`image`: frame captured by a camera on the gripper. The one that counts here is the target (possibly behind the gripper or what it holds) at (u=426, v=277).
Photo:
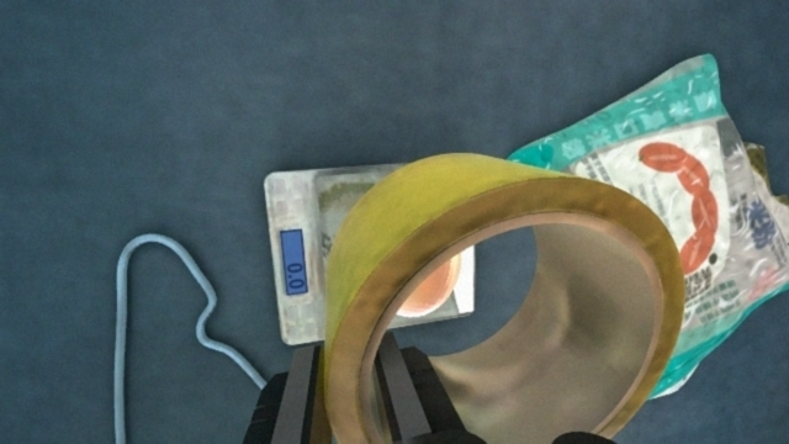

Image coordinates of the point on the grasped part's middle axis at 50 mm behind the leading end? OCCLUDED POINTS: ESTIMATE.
[517, 363]
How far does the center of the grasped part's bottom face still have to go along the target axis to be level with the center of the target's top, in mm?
14.9 mm
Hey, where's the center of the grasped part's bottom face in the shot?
[449, 276]
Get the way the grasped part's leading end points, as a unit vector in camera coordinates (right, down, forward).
[-0.20, -0.31, 0.93]
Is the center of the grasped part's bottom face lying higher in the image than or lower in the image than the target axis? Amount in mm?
Higher, 4.9 mm
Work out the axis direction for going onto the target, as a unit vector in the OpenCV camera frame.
[-0.20, -0.15, 0.97]
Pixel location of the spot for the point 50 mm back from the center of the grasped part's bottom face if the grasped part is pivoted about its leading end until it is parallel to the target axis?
[520, 337]
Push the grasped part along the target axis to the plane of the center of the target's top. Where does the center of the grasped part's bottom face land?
[438, 266]
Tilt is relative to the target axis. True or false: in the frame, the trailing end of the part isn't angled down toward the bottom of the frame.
False
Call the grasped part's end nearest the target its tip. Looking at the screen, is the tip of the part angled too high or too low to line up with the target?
Too high
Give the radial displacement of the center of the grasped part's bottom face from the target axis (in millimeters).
7.2 mm
